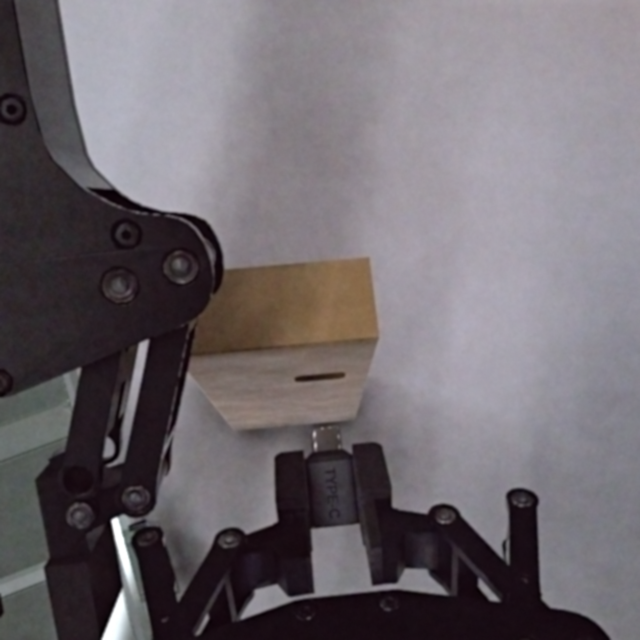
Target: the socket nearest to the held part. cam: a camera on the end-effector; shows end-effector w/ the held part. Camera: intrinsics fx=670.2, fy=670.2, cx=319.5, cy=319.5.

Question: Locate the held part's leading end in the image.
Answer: [325, 427]

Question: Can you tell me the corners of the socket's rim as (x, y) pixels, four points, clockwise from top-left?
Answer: [293, 376], [346, 371], [345, 378], [294, 382]

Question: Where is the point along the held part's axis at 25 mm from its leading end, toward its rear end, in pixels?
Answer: [335, 522]

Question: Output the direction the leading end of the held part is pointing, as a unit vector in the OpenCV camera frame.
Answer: [-0.10, -0.93, 0.35]

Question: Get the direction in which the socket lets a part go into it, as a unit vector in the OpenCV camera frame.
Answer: [-0.09, -0.95, 0.31]

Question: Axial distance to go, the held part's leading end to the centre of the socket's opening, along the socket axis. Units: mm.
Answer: 14.6 mm

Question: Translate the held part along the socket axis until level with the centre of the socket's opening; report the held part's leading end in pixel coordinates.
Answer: [320, 375]

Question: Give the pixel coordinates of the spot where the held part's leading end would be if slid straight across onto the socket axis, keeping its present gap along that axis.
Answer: [324, 428]

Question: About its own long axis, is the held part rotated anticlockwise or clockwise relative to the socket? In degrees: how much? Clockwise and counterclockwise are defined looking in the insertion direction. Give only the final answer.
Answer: 0°

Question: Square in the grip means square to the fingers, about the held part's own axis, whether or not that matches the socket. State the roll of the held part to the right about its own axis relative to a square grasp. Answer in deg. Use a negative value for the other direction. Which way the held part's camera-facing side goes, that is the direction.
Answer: 0

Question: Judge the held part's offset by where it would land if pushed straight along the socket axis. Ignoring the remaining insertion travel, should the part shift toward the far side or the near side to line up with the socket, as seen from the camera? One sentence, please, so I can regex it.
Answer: It should shift toward the far side.

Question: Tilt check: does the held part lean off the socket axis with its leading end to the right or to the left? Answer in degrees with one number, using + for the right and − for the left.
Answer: -1

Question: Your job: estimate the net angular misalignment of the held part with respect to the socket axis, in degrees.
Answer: 3°
